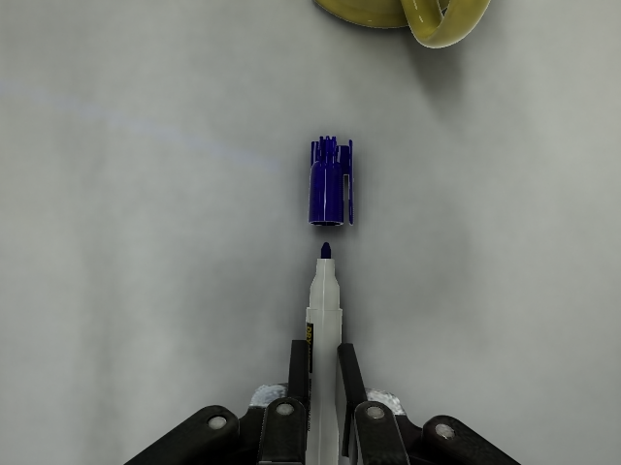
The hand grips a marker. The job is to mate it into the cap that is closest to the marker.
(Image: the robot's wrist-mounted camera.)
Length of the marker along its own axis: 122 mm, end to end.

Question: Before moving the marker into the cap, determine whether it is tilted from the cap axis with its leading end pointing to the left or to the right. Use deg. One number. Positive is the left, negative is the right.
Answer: 0
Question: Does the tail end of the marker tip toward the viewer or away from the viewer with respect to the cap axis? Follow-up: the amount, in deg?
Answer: toward, 1°
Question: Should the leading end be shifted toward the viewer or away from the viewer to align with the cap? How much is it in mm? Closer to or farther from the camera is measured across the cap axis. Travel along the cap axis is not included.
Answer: Hard to tell from this view: somewhere between 7.0 mm toward and 7.0 mm away. A closer look or another angle would help.
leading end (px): (326, 241)
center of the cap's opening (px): (325, 223)
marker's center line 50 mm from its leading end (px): (322, 361)
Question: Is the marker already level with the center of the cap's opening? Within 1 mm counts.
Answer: no
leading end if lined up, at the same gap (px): (325, 242)
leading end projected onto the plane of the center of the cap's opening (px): (326, 222)
